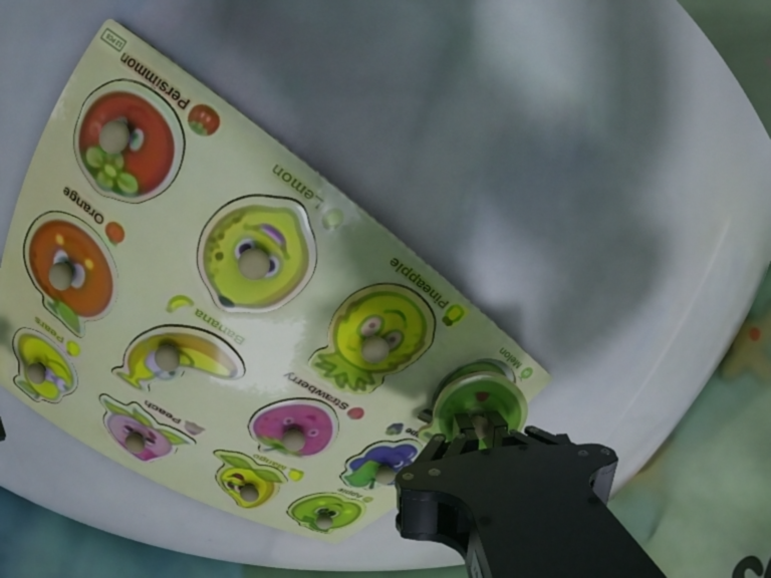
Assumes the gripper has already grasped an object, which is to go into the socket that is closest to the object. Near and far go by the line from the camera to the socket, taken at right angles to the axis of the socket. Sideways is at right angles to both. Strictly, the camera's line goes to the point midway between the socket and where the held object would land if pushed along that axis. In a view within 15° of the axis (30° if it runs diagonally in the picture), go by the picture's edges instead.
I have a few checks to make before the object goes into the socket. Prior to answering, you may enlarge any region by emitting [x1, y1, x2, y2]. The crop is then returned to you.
[350, 330, 550, 530]
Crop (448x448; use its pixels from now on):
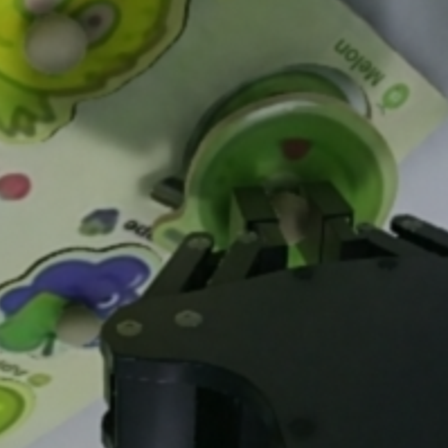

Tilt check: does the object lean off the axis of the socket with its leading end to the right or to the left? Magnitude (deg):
4° right

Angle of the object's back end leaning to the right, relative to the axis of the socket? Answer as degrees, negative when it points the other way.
-4

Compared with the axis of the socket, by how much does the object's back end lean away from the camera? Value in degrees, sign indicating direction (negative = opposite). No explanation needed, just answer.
-17

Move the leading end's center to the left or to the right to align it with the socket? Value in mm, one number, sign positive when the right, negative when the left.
3.0

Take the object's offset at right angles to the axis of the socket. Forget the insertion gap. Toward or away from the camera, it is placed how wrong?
Too much toward the camera

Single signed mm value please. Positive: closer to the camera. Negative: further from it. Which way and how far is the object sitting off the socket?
3.5

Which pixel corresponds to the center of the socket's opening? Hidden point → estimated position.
(264, 163)

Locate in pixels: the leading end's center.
(274, 207)

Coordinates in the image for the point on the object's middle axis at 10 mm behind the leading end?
(282, 230)

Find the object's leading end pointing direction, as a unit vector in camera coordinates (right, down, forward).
[0.01, -0.23, 0.97]

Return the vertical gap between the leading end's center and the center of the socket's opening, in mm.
17.3

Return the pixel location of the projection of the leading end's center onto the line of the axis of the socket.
(288, 209)

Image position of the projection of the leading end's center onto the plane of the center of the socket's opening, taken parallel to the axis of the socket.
(250, 161)
